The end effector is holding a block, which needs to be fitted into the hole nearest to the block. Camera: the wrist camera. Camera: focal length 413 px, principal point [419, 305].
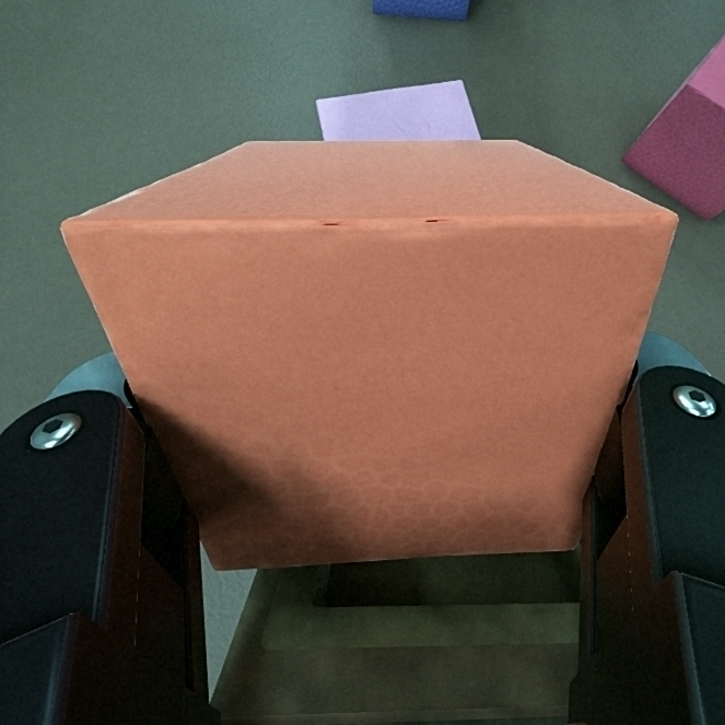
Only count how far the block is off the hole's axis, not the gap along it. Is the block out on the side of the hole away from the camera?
No

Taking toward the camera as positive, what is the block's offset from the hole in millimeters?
6.8 mm

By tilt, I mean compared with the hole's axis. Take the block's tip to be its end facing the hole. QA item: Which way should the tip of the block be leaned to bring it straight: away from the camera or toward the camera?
The tip should be leaned 12° toward the camera.

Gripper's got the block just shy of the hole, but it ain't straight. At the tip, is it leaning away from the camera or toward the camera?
Away

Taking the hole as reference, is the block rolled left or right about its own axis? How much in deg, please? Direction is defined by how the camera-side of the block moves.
1 degree right

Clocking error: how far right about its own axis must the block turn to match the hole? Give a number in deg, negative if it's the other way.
-1

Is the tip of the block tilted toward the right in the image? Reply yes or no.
yes

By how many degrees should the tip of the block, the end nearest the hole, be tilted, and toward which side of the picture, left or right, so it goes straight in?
2° to the left

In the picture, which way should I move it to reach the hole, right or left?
right

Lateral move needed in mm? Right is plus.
17.1 mm
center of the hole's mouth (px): [463, 483]
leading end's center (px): [397, 429]
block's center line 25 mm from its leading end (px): [394, 341]
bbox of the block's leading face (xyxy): [211, 349, 578, 575]
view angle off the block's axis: 44 degrees
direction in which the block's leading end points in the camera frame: [0.00, 0.87, 0.49]
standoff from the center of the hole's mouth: 0.0190 m
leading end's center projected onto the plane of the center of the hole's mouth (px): [394, 496]
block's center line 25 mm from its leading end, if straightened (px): [400, 330]
